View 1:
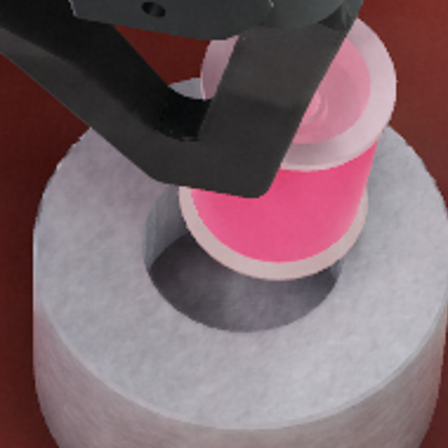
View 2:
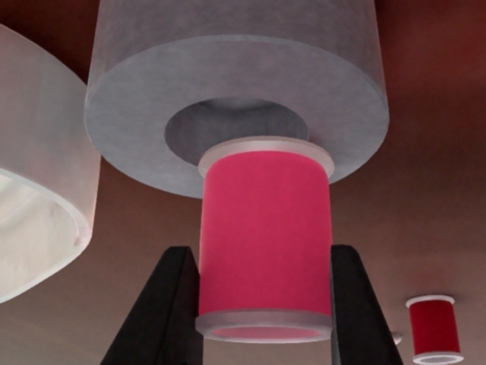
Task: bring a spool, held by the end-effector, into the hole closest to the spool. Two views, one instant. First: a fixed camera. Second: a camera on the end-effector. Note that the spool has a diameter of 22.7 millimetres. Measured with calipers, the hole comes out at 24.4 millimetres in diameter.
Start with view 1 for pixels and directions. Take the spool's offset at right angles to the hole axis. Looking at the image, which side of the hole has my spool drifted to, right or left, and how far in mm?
Right, 3.1 mm
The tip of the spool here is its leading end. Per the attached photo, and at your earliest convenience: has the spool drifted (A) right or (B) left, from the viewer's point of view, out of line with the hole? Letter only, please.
A
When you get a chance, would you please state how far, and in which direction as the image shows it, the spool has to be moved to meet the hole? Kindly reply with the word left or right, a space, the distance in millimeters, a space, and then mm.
left 3.1 mm
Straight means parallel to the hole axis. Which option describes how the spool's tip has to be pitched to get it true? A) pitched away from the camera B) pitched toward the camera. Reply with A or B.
B
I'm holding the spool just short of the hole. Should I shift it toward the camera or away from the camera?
I should shift it toward the camera.
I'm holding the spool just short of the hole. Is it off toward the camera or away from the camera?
It's off away from the camera.
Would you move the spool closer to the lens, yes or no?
Yes
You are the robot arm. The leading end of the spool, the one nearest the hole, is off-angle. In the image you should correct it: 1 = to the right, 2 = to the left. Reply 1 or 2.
1
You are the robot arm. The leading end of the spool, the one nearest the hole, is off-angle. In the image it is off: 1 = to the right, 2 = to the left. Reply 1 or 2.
2
